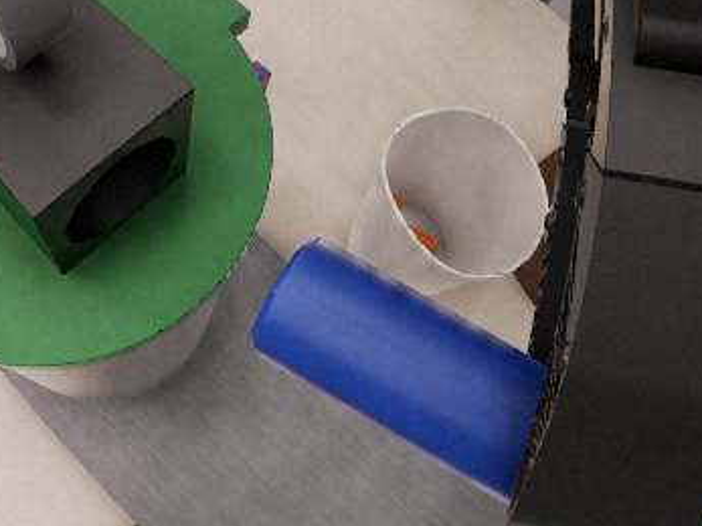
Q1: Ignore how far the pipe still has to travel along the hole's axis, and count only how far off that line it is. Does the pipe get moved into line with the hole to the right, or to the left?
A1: left

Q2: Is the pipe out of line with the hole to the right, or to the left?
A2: right

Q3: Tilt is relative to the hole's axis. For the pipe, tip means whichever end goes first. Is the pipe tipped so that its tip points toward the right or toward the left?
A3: Its tip points toward the left.

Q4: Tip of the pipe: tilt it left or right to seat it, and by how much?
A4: Right by 14°

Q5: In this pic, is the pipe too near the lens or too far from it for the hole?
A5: Too near

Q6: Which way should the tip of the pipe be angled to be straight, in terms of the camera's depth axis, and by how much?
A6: Toward the camera, 8°
